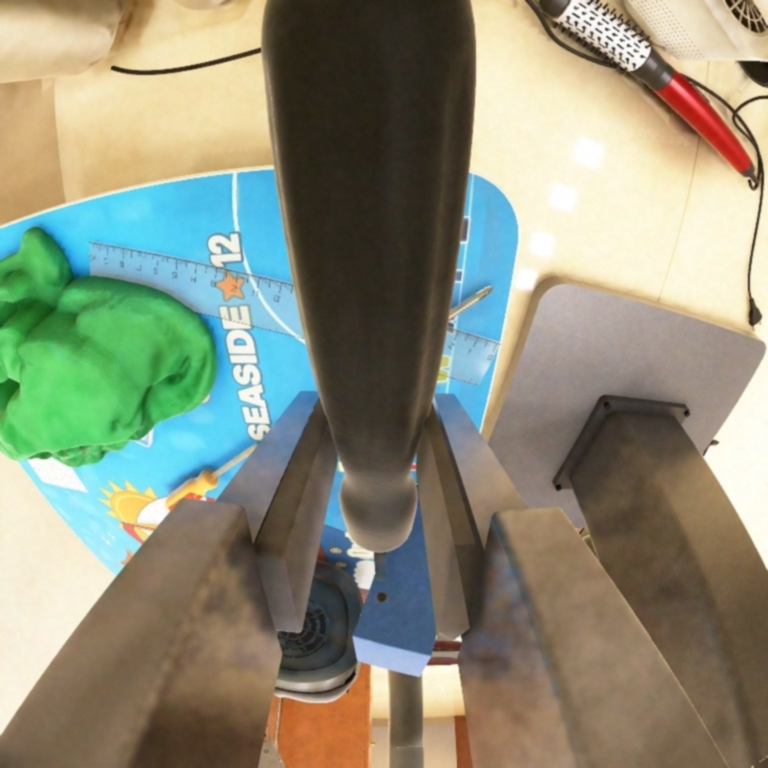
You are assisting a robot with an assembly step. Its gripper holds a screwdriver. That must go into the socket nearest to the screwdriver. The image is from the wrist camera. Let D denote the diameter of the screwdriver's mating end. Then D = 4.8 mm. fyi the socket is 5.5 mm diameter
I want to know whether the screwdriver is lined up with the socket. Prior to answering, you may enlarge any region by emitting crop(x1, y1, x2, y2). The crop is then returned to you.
crop(330, 520, 430, 620)
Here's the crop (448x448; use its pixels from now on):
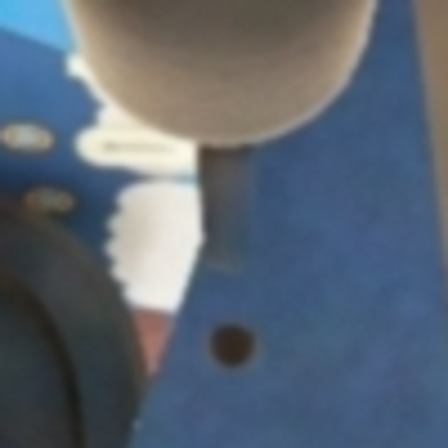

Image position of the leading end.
(229, 269)

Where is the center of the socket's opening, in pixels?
(232, 345)

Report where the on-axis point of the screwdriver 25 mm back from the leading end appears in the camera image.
(228, 209)

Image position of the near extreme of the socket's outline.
(231, 367)

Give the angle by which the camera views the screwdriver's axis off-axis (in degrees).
12.5°

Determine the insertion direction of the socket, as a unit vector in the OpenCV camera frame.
[-0.02, 0.81, 0.59]

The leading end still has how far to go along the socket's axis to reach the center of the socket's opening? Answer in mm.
25.1 mm

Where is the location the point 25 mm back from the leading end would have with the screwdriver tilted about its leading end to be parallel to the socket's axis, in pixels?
(232, 155)

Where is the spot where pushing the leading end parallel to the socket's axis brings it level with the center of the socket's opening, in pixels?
(227, 358)

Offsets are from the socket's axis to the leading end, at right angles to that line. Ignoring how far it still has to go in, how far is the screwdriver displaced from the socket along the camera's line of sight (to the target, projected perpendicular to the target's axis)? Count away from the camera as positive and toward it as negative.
-1.6 mm

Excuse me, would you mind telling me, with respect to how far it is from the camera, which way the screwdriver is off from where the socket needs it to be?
Too near the camera

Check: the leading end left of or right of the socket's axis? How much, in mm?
left, 0.6 mm

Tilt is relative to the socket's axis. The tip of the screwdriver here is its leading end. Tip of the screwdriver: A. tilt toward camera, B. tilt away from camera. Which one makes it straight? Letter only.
A

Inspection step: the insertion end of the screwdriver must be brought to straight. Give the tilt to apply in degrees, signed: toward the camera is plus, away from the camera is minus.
12.2°
